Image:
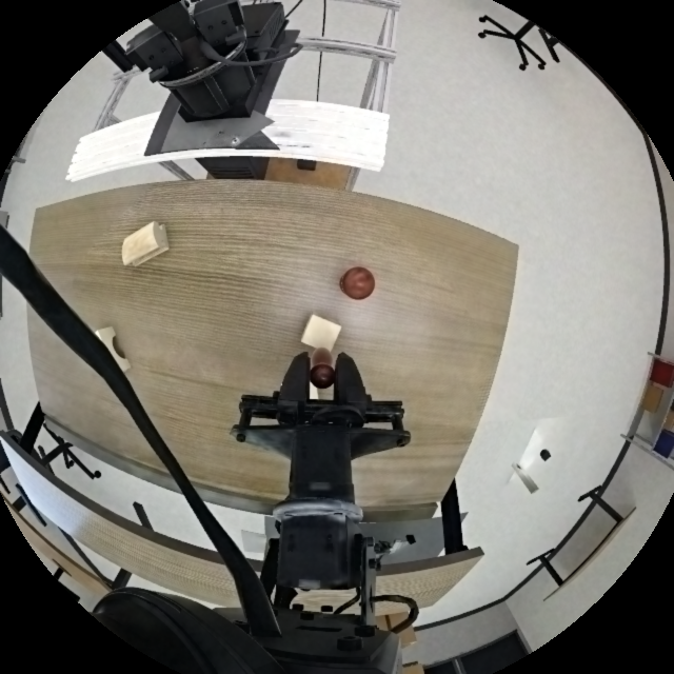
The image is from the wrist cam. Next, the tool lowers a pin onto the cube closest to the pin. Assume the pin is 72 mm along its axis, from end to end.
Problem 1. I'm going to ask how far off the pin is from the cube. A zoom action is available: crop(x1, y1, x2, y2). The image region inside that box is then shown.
crop(260, 300, 380, 420)
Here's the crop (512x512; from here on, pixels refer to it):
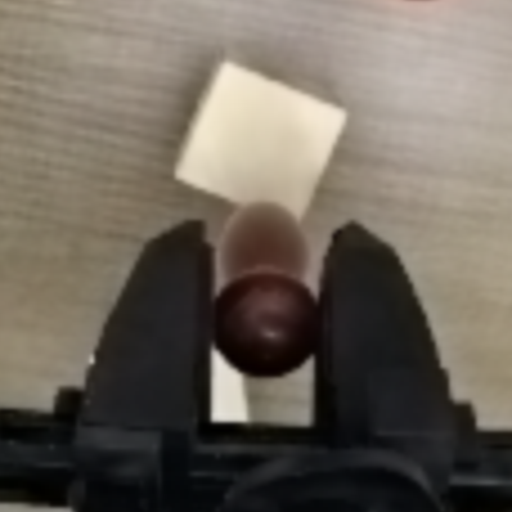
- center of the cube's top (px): (261, 145)
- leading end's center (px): (263, 236)
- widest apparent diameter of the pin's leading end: 77 px
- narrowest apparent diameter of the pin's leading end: 75 px
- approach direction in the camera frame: [-0.07, -0.20, 0.98]
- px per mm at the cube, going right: 4.6

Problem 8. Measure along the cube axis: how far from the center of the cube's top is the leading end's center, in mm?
Unclear from nearly end-on: probably 0 to 18 mm. A side view would help.
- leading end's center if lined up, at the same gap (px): (261, 146)
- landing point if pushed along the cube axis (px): (263, 235)

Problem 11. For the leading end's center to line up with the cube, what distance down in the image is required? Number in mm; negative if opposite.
-20

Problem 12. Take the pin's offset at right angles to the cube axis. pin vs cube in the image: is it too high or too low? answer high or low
low

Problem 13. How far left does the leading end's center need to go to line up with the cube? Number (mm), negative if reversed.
0

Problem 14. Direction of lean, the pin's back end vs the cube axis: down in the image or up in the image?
up

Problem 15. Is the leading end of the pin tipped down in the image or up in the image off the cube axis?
down
